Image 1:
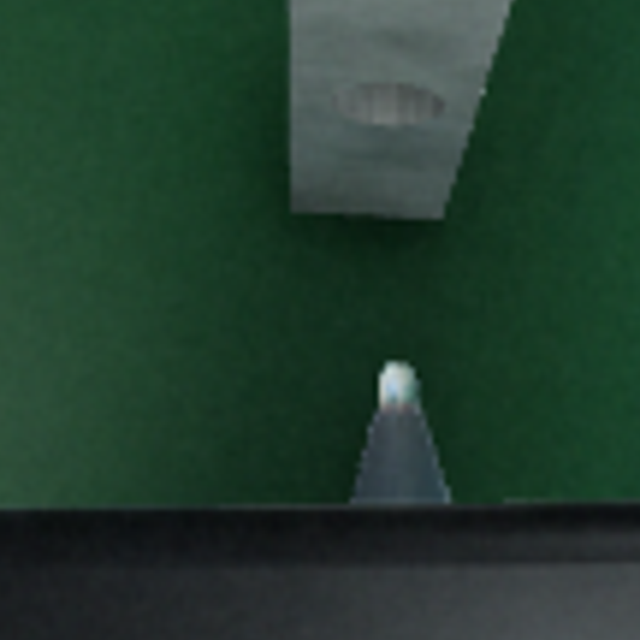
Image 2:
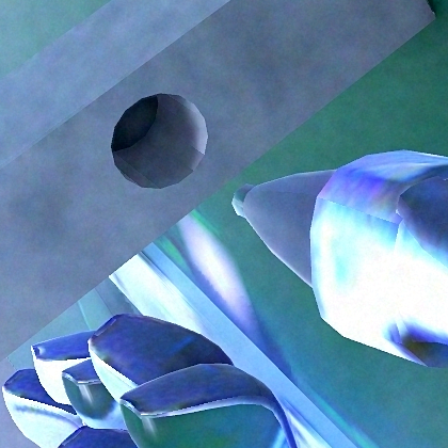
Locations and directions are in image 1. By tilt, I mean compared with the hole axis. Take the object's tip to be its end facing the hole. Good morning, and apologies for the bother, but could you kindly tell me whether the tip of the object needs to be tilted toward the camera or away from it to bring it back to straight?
Away

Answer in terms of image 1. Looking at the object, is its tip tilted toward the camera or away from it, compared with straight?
toward

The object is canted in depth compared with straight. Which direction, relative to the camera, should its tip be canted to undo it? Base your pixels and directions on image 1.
Away from the camera

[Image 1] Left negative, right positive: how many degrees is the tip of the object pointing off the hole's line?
-3°

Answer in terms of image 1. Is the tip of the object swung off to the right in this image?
No.

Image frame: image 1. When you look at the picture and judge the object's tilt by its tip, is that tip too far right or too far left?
The tip is too far left.

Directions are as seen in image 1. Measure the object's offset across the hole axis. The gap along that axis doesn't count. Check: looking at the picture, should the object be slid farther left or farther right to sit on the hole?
Farther left

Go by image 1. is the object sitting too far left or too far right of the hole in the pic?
too far right
